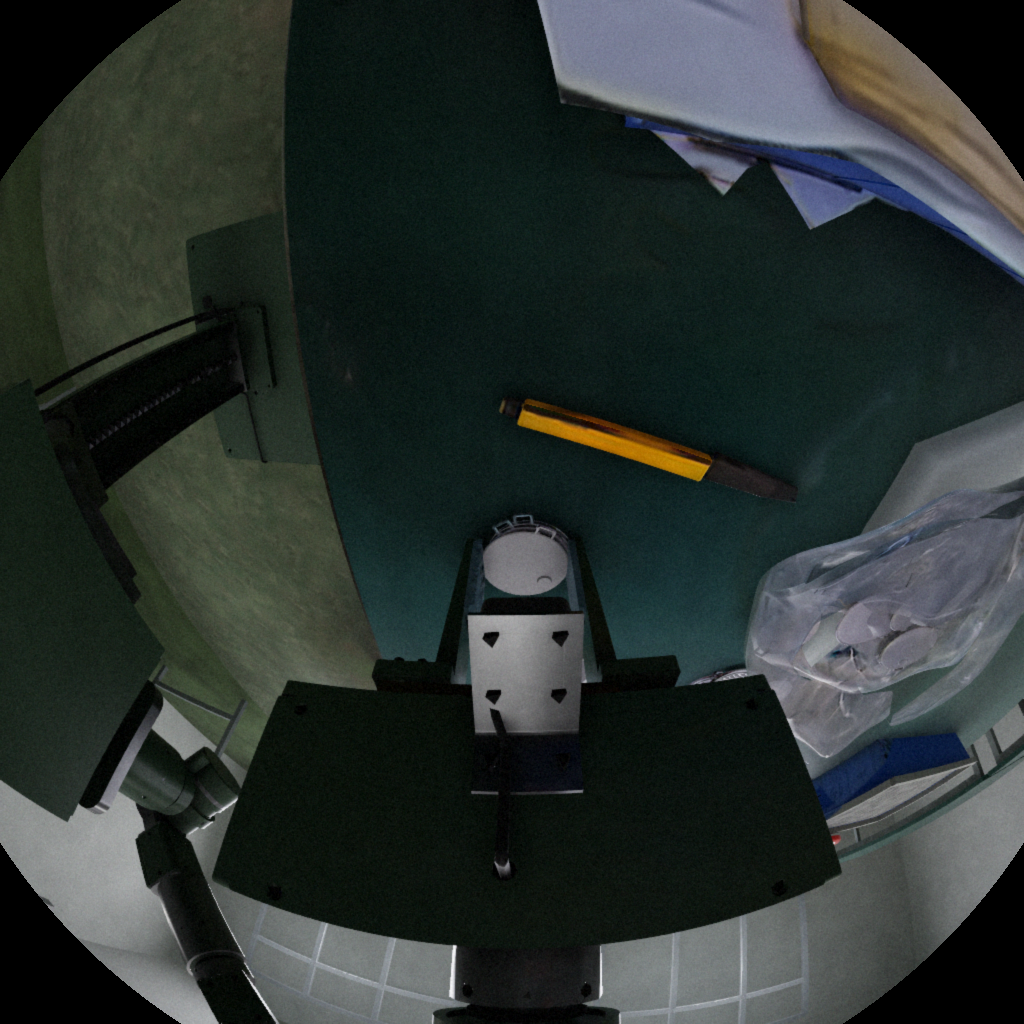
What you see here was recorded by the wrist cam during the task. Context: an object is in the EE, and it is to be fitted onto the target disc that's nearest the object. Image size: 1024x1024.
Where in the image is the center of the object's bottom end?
[526, 560]
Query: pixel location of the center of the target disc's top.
[527, 556]
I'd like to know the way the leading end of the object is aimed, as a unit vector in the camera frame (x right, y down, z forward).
[0.04, -0.59, 0.80]
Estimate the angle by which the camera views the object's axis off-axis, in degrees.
43°
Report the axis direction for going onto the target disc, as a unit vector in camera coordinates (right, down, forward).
[0.12, -0.57, 0.81]
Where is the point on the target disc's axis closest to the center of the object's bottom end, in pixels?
[526, 560]
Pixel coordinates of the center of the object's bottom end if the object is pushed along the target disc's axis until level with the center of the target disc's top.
[527, 556]
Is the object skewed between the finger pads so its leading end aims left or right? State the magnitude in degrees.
Hard to tell from this view: probably between 24° left and 16° right. A closer look or another angle would help.
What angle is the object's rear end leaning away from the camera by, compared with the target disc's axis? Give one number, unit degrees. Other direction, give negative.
+1
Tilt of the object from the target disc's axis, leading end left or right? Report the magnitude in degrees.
left, 5°
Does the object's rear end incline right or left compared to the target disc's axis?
right
